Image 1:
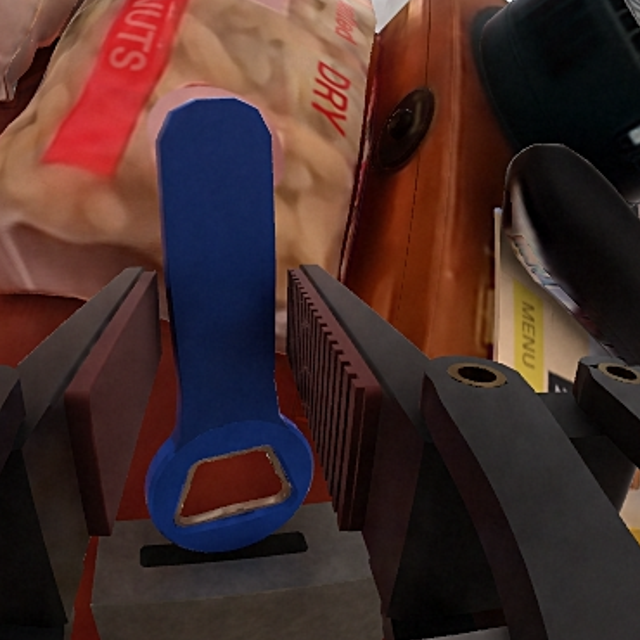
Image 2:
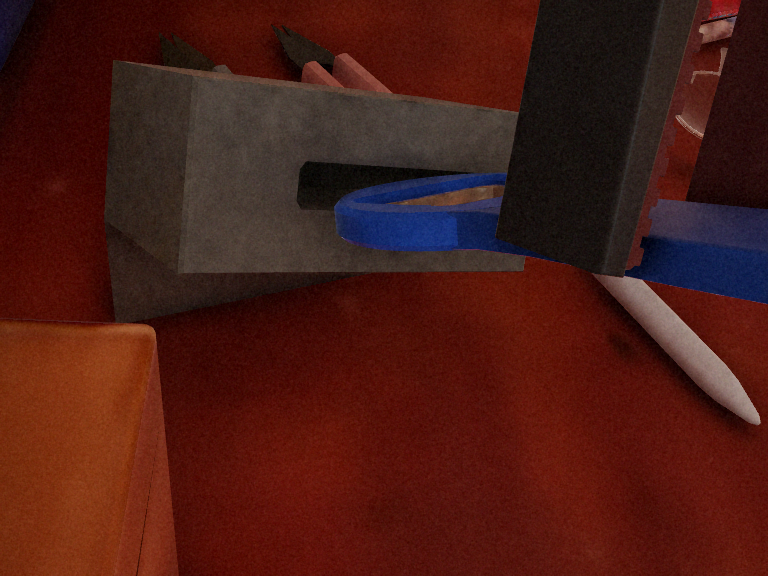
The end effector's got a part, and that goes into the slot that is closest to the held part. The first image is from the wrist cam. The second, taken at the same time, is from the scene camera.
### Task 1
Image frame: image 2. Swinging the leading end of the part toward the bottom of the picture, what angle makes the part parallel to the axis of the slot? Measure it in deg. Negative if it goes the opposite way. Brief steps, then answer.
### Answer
Leading end at x=389, y=197
50 mm back along its center line: x=547, y=220
If it were straight, that would be at x=537, y=248
The difference has a component of 29.4 px toward the top of the picture
At about 5.72 px/mm, that's 29.4 / 5.72 = 5.1 mm
Its back end leans asin(5.1 / 50) = 6° that way, so its leading end points toward the bottom of the picture
=> -6
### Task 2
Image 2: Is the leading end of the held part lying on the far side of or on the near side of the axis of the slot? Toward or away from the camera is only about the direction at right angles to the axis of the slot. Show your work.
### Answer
Image 2: leading end at x=389, y=197, slot at x=402, y=190
Image 1: leading end at x=234, y=543, slot at x=223, y=550
Let g be the gap along the axis, d the offset away from image 2's camera, and s the offset downward in image 2
s ≈ 2.4 mm
In image 2 it looks -2.2 mm out along the axis: 0.56 g + 0.83 d - 0.01 s = -2.2
In image 1 it looks 1.9 mm out along the axis: 0.74 g + 0.1 d + 0.66 s = 1.9
Solving: g = 0.9 mm, d = -3.2 mm
=> near side
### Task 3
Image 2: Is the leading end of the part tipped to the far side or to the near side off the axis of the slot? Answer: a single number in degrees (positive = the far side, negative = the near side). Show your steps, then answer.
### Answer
If it were straight, the part would be seen about 34° from end-on
It's seen about 34° from end-on
Its back end leans 34 - 34 = 0°
=> 0
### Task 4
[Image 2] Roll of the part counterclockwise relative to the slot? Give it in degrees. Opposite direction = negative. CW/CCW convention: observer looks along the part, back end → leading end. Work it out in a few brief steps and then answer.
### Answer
Across its leading end, its midline runs from x=388, y=182 to x=390, y=213
Matched to the slot, that would run from x=390, y=182 to x=388, y=213
So it's rolled about 11° counterclockwise
=> 11
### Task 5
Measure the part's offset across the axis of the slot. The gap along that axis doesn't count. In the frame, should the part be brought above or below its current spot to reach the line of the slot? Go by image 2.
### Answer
Above
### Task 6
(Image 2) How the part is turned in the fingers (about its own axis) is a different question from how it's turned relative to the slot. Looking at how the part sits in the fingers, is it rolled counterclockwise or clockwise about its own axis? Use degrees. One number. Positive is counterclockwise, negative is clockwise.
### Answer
17
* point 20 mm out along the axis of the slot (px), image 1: x=221, y=498
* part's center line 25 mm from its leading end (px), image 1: x=231, y=483
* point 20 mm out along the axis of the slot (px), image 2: x=454, y=207
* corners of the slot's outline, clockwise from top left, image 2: x=300, y=160, x=496, y=174, x=490, y=216, x=295, y=209
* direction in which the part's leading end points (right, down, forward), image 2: [-0.55, -0.16, 0.82]
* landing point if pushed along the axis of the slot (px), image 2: x=387, y=197
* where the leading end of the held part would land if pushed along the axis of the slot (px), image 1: x=234, y=545
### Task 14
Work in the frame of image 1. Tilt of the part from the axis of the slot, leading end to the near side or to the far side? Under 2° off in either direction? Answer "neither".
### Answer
far side
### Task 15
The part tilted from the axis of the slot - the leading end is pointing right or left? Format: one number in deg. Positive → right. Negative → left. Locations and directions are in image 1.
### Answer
1
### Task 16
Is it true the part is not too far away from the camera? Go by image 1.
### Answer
No
